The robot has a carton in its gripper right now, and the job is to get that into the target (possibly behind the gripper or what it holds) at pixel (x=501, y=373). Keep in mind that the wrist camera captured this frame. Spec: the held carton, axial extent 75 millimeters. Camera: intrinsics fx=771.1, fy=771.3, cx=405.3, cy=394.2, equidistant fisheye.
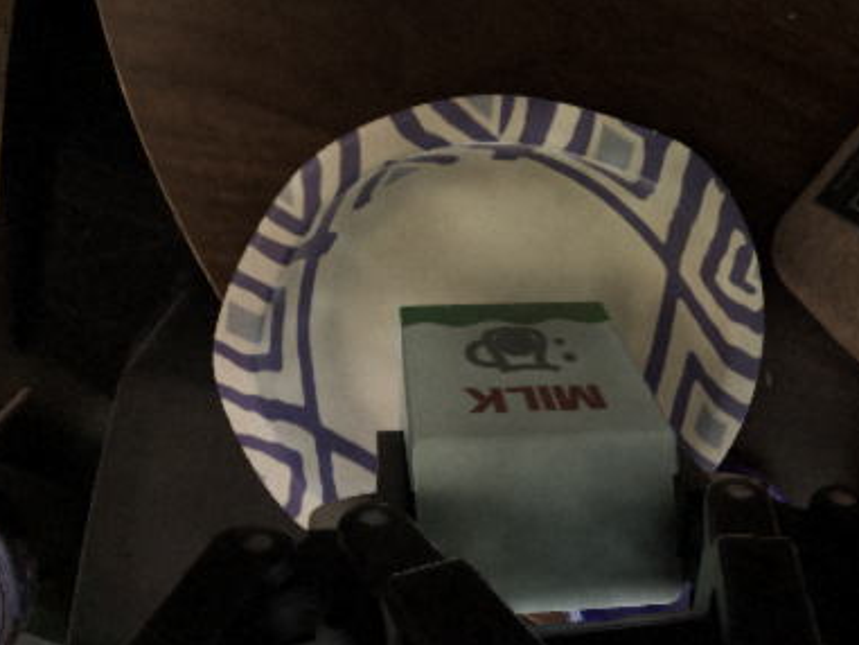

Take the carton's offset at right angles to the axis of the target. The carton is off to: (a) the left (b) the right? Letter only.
a

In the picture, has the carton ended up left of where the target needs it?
Yes

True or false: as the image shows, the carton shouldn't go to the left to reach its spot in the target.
True

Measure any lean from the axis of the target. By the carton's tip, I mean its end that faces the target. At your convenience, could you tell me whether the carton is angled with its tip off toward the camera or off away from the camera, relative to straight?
Toward

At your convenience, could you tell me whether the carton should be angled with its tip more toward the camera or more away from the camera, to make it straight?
Away

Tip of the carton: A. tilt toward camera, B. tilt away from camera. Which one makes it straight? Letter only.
B
